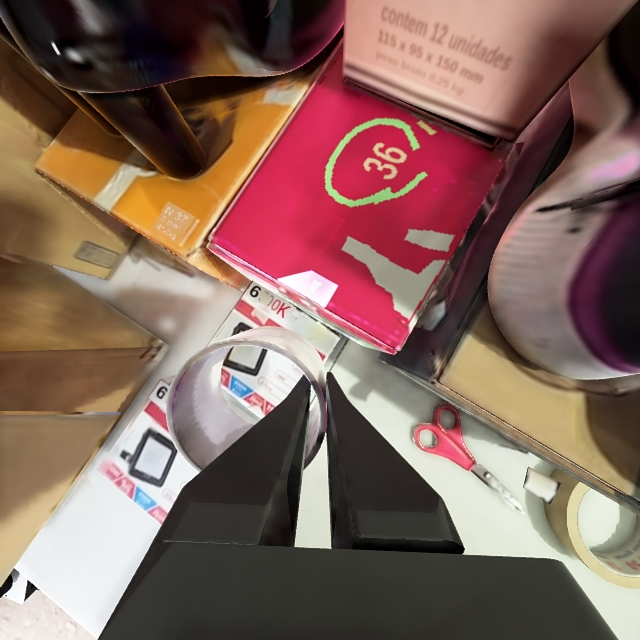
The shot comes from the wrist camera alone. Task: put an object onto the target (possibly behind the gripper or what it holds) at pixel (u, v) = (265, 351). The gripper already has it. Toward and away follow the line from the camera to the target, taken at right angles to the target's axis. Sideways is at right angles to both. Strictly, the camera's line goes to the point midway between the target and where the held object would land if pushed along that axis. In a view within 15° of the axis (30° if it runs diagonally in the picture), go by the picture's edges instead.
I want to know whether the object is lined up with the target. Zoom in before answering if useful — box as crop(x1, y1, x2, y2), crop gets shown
crop(130, 270, 450, 590)
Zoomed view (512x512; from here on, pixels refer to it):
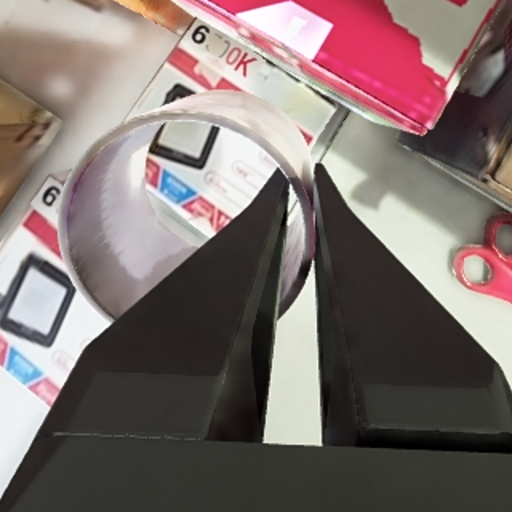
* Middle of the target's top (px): (217, 130)
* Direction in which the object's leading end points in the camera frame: [0.02, -0.10, 0.99]
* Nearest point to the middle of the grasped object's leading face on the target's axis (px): (186, 136)
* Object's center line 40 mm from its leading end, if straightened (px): (187, 203)
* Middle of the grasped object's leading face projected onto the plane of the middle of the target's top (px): (247, 161)

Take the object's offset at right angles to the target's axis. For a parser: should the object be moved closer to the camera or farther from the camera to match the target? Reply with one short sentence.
It should be moved farther from the camera.

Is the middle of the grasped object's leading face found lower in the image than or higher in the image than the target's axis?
Lower
